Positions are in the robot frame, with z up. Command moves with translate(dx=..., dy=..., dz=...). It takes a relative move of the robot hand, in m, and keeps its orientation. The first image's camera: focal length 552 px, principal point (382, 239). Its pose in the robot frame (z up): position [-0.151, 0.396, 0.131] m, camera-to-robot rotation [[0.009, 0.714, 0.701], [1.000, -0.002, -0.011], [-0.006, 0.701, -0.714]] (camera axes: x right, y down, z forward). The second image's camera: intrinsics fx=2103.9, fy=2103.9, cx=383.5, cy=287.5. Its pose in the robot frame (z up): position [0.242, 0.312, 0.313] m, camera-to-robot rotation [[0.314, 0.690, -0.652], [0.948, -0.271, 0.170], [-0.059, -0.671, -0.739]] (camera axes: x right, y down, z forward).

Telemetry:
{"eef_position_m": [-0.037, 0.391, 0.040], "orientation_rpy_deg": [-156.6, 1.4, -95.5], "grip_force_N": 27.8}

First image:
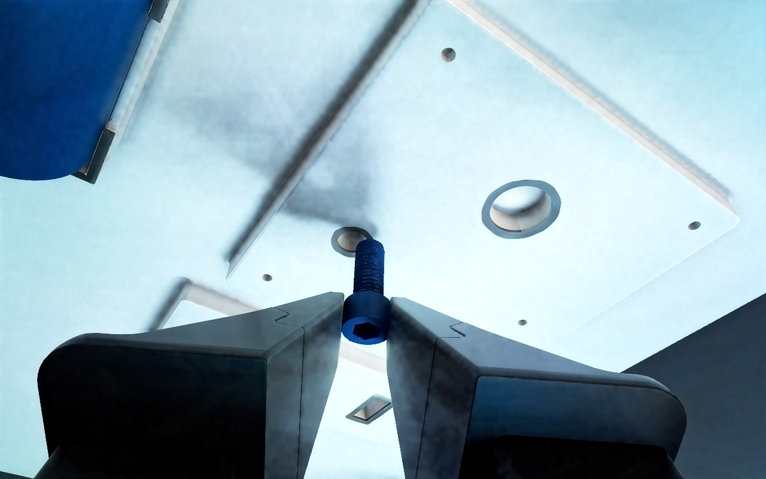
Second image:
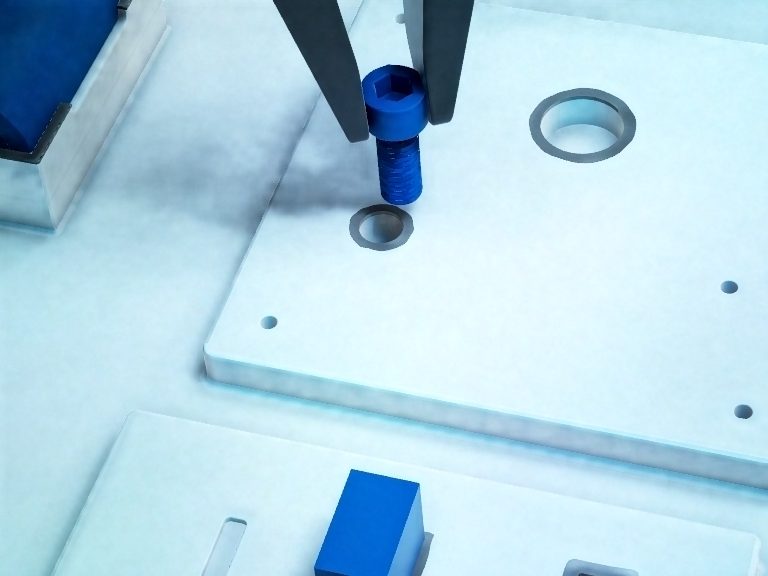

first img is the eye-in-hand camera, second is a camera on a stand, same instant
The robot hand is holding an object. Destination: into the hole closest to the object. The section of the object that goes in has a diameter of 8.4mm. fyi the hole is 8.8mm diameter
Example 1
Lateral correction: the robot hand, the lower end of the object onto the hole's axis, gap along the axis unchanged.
translate(dx=0.003, dy=-0.005, dz=0.000)
